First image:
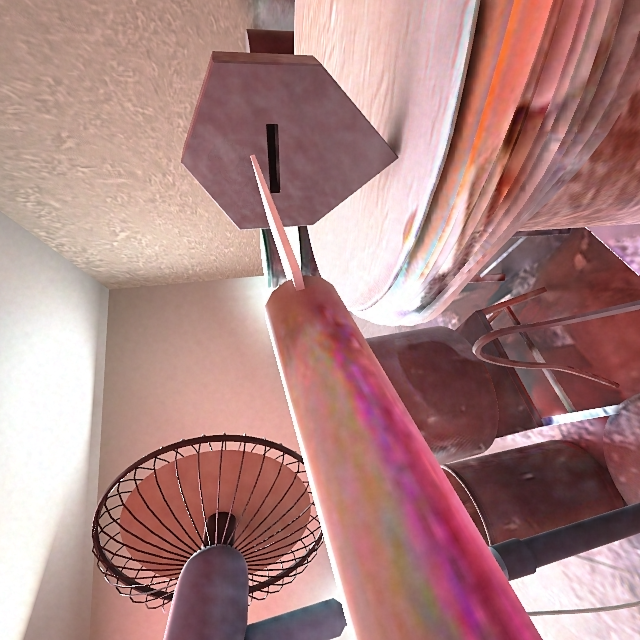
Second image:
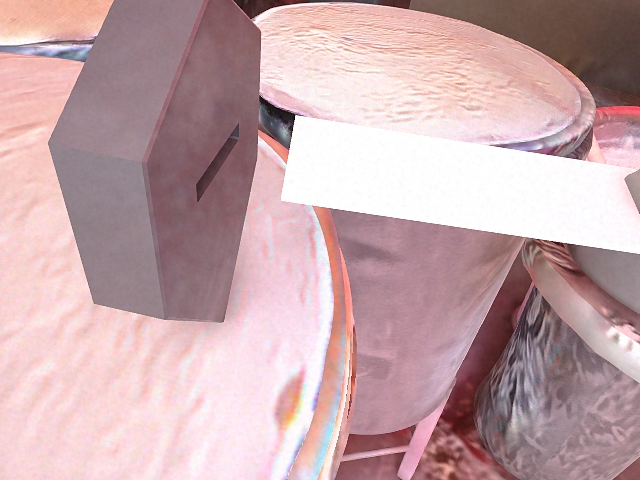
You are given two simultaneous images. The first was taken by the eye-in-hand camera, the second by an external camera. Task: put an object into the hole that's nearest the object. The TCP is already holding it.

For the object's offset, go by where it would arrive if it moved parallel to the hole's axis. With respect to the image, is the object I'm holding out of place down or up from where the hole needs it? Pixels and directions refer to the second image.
up
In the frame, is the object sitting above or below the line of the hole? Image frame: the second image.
Above
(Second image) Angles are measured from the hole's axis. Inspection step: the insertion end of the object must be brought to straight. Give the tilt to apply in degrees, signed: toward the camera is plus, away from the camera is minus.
-8°
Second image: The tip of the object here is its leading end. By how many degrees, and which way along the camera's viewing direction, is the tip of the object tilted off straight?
8° toward the camera
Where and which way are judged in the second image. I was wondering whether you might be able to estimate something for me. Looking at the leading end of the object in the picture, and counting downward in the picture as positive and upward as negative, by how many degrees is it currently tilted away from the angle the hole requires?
+2°
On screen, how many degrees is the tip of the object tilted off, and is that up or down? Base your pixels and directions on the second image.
2°, down
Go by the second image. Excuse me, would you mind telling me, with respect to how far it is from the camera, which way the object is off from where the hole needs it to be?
Too near the camera
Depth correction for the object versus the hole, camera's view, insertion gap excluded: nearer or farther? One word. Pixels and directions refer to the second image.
farther
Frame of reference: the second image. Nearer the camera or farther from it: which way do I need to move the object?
Farther from it.
